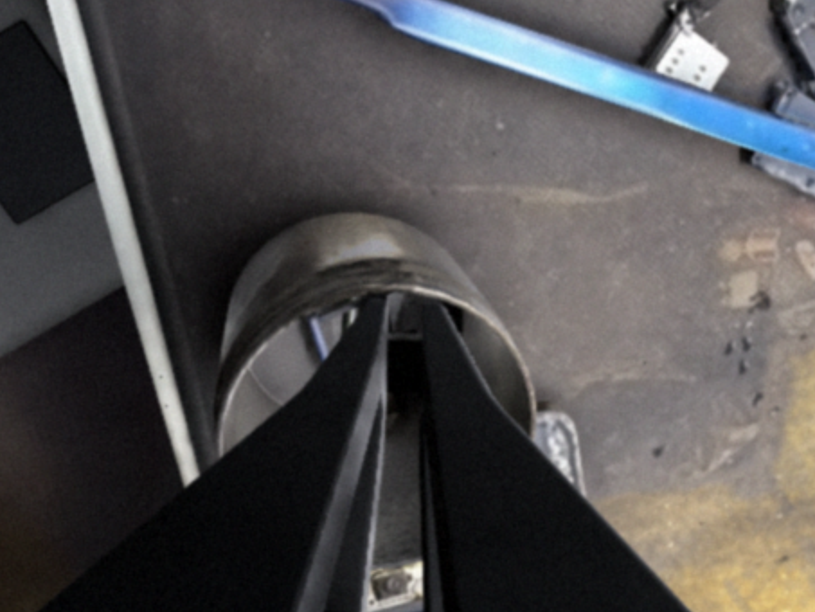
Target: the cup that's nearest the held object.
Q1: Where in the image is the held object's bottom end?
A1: (404, 358)
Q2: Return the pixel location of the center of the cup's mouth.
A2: (380, 436)
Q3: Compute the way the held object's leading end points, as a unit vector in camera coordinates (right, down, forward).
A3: [0.02, 0.02, 1.00]
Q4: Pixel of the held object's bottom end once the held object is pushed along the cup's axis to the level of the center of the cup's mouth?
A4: (402, 355)
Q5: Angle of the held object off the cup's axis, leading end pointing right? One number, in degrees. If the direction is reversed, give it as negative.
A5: 4
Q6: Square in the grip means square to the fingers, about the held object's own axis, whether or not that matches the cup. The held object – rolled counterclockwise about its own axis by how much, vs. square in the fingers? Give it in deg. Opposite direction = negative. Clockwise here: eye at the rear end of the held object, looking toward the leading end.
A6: 0
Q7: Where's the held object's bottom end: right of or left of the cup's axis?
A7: right
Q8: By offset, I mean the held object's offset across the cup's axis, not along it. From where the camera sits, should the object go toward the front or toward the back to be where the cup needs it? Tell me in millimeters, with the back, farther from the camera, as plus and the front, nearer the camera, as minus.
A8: +13.4 mm
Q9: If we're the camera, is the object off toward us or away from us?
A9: toward us
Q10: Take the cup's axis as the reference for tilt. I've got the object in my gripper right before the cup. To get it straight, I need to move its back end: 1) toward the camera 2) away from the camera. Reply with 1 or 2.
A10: 2
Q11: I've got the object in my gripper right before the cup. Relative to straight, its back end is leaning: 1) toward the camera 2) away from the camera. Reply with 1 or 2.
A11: 1
